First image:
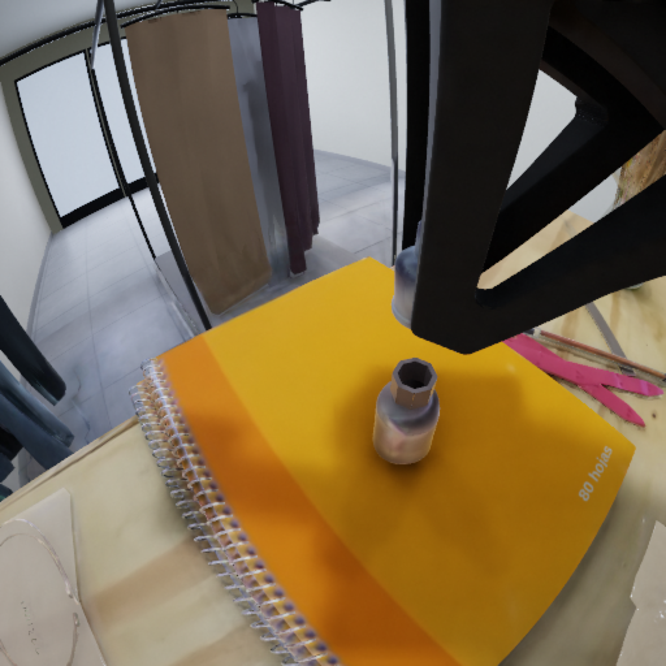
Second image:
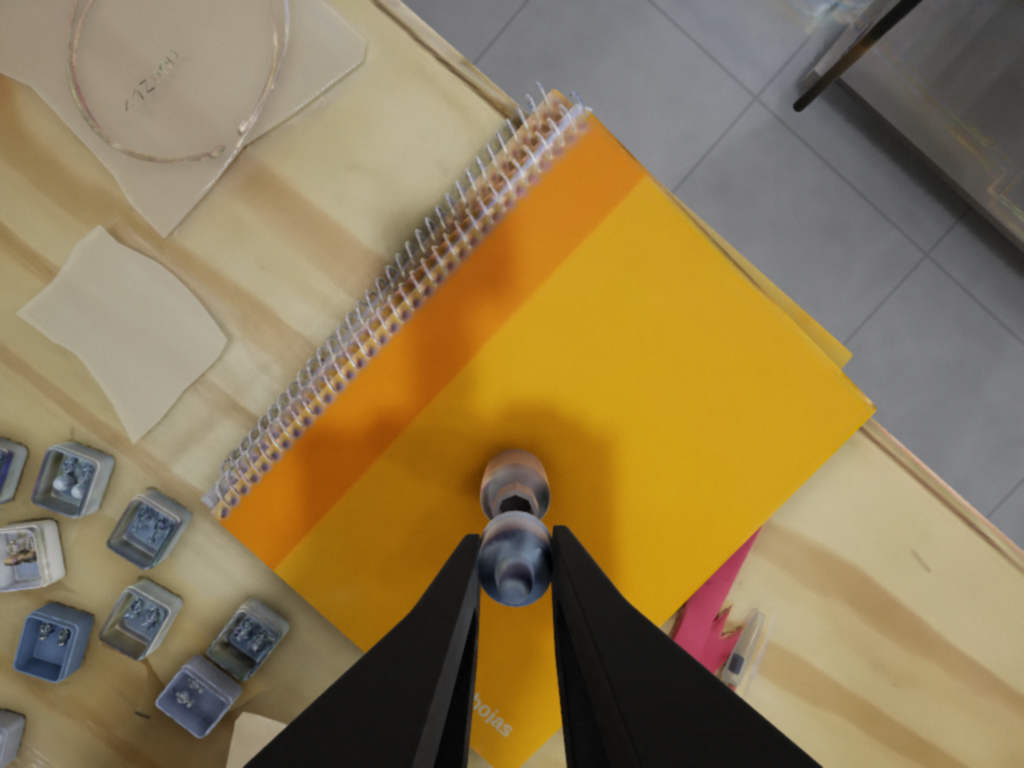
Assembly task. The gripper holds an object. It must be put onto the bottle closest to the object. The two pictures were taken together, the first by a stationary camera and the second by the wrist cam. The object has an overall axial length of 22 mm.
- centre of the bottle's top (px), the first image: [414, 374]
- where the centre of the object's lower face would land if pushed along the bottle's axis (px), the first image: [416, 373]
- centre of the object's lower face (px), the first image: [428, 308]
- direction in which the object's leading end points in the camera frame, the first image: [0.11, 0.71, 0.70]
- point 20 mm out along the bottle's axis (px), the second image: [514, 540]
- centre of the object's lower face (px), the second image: [516, 547]
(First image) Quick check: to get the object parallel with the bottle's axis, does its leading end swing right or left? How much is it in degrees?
left, 2.6 deg
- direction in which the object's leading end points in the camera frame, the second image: [0.02, -0.01, 1.00]
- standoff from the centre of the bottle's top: 24 mm
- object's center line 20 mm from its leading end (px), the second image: [515, 585]
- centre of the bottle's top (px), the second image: [515, 512]
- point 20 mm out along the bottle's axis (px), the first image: [424, 321]
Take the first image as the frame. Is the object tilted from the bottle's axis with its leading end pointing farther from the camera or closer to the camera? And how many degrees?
farther, 0.9 deg
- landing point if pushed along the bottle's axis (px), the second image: [516, 514]
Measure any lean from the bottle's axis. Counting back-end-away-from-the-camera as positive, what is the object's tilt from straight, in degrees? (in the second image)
-2.7 degrees
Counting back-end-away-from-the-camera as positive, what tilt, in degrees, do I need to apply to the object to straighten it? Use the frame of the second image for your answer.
2.7 degrees
